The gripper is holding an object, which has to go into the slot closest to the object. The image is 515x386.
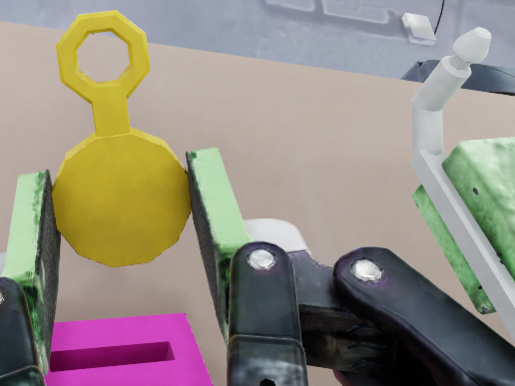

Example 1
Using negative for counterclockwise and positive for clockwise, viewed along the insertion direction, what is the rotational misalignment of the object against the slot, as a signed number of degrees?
+10°
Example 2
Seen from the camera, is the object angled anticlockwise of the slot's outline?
No
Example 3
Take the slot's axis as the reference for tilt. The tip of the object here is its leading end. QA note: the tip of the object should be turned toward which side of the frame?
Left
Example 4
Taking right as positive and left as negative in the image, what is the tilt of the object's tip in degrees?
16°
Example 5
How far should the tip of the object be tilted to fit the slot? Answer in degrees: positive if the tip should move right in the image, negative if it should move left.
-16°
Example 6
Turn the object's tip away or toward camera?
away
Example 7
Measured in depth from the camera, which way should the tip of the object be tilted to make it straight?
Away from the camera
